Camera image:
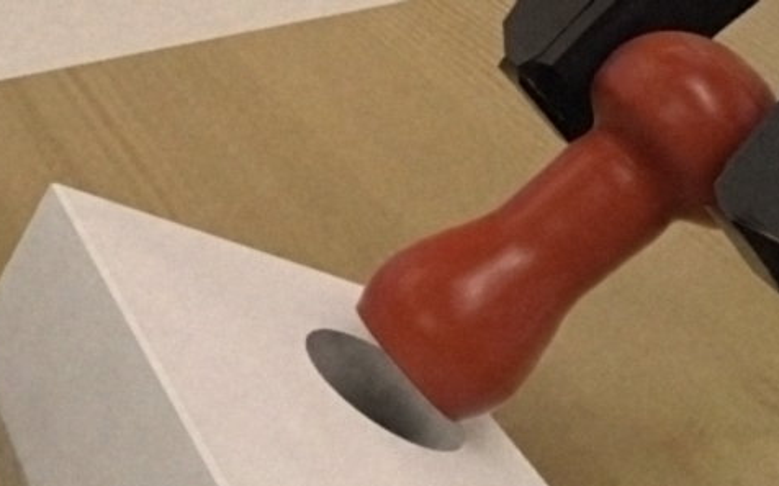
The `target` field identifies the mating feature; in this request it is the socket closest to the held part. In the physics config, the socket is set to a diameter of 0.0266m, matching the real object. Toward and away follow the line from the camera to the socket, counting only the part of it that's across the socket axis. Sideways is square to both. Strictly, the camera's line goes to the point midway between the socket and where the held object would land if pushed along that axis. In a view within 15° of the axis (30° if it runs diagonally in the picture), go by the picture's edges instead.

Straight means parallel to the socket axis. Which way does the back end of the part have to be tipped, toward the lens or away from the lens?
Toward the lens
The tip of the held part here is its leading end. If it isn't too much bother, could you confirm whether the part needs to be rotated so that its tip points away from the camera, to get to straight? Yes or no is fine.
Yes
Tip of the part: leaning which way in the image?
Left
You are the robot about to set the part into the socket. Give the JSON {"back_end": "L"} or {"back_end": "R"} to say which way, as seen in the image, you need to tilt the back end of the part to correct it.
{"back_end": "L"}
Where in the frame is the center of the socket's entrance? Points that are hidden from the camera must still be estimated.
[386, 388]
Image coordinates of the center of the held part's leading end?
[403, 365]
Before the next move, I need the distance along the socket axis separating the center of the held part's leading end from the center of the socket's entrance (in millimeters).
4.3 mm
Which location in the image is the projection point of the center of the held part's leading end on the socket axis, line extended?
[403, 364]
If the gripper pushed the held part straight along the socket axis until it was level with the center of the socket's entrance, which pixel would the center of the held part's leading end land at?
[386, 389]
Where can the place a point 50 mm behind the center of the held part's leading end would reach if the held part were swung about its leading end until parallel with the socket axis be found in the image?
[632, 52]
